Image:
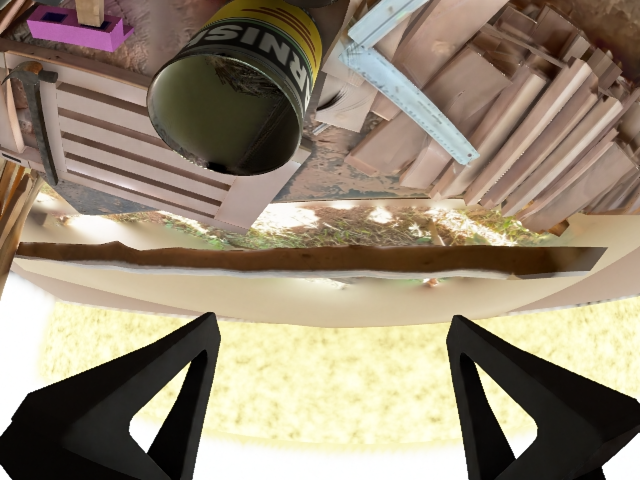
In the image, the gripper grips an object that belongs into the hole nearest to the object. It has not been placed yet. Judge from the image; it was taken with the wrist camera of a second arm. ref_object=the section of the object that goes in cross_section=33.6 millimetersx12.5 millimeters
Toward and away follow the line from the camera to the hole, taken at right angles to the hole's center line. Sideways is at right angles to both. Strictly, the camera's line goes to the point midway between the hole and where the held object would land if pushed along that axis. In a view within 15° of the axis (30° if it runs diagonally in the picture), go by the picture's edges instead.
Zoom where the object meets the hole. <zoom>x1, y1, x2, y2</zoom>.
<zoom>30, 0, 130, 100</zoom>
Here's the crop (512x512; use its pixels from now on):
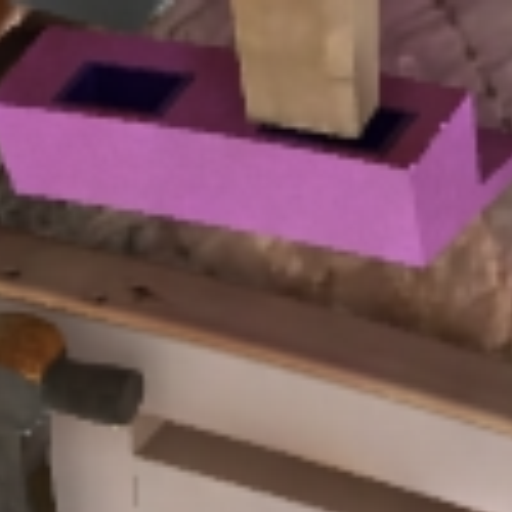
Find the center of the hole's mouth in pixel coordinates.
[336, 122]
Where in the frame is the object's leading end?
[313, 112]
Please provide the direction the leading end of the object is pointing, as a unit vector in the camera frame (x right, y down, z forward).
[-0.54, -0.04, 0.84]
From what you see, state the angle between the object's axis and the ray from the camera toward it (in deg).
36.6
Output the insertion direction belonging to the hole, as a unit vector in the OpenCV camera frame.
[-0.42, 0.14, 0.89]
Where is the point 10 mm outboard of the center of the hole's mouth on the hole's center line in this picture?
[332, 95]
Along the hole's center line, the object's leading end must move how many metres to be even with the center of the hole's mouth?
0.003 m
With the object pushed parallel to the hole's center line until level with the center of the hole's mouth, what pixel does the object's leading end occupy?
[315, 120]
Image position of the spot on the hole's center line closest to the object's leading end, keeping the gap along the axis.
[335, 113]
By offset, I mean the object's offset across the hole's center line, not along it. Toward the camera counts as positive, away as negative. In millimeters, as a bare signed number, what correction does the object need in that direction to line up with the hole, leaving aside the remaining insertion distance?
3
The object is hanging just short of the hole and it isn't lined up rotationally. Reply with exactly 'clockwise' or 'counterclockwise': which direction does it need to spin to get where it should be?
clockwise
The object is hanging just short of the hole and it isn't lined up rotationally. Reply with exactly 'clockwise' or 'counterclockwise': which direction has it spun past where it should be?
counterclockwise
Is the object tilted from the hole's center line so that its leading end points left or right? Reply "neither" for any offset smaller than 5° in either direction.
neither
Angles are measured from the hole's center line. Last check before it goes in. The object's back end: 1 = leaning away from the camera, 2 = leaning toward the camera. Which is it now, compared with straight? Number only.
2
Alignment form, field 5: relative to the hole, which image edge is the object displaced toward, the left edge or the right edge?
Left edge
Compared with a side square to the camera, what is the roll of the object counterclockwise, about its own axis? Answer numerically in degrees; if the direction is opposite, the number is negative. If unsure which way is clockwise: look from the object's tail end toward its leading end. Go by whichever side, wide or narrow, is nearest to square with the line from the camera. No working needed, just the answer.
-31.4
